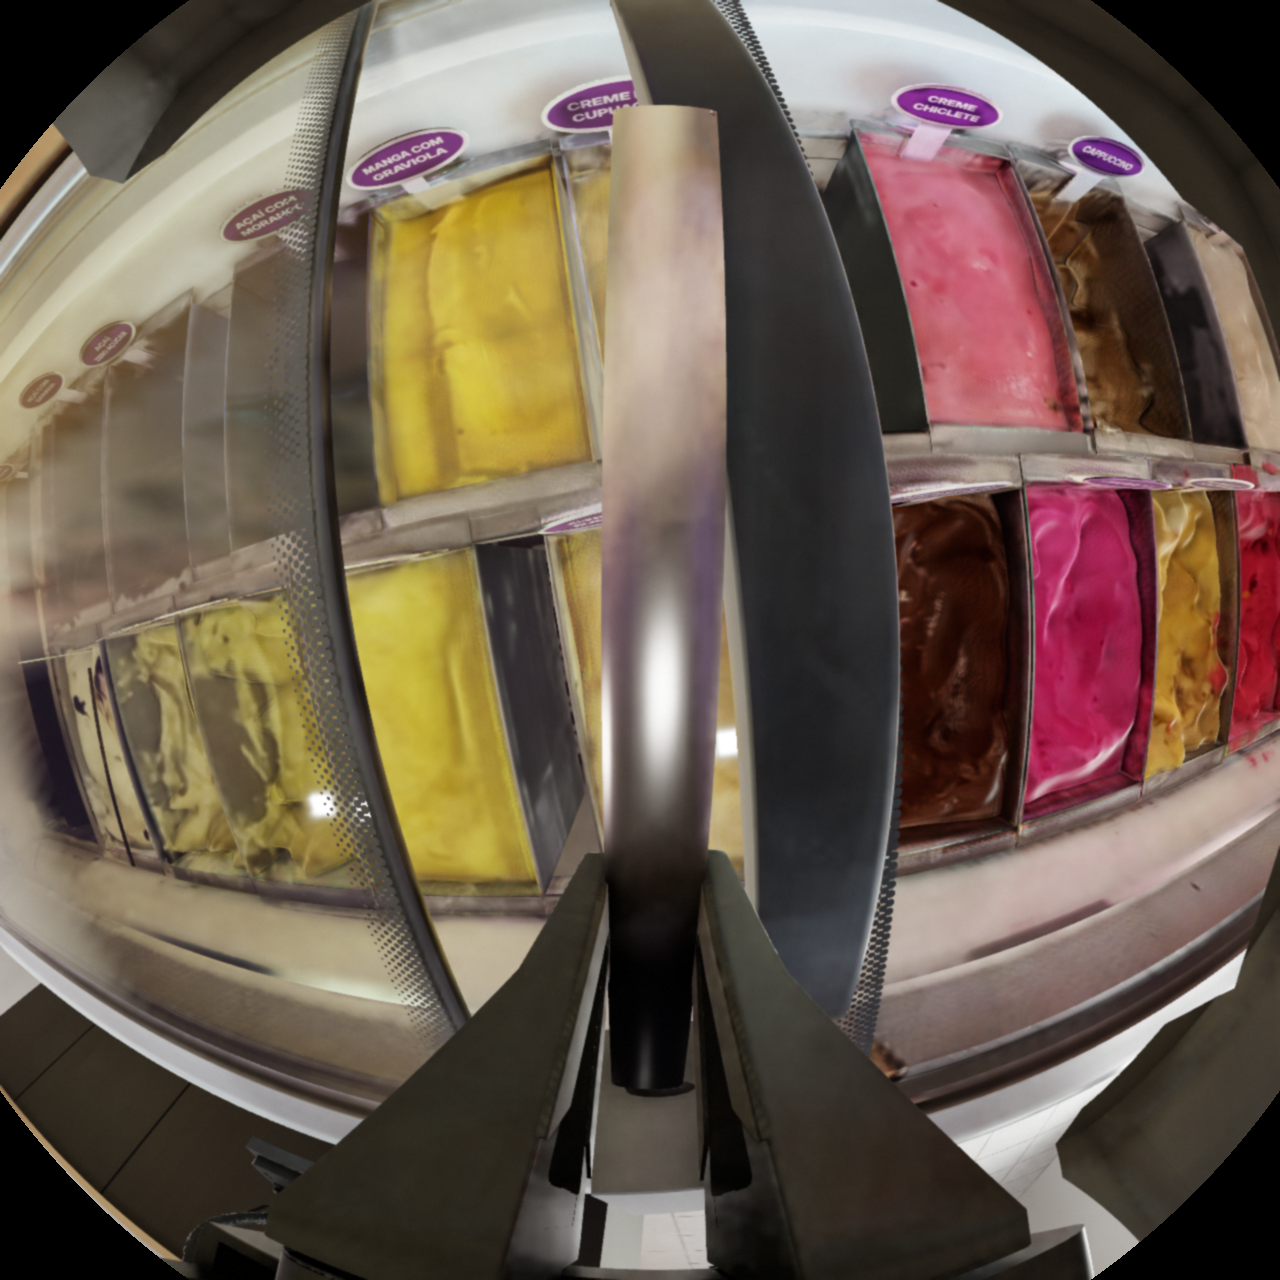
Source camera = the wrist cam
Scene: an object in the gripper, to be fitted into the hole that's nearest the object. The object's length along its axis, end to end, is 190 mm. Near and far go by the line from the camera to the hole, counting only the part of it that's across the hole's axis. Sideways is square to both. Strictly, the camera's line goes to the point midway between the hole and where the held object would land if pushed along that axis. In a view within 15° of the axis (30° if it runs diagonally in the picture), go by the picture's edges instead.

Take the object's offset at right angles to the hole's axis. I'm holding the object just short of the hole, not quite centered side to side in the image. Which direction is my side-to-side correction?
Rightward.
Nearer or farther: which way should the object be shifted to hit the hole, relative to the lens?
Farther
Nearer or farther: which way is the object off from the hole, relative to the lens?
Nearer
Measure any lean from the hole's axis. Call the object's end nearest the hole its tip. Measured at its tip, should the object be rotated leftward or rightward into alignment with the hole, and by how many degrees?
Rightward, 14°
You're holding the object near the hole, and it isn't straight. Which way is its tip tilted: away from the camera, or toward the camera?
toward
